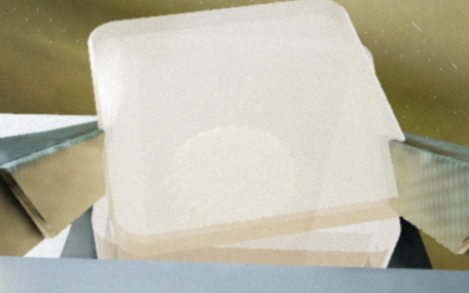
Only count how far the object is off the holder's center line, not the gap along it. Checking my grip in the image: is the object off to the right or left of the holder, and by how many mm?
Left, 0.7 mm
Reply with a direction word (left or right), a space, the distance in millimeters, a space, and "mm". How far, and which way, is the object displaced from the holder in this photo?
left 0.7 mm
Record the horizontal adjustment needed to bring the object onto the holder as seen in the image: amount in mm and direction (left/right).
0.7 mm right
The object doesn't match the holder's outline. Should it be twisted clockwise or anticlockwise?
clockwise
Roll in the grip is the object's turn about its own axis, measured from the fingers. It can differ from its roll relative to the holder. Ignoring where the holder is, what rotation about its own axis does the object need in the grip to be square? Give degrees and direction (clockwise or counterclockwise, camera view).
12° clockwise
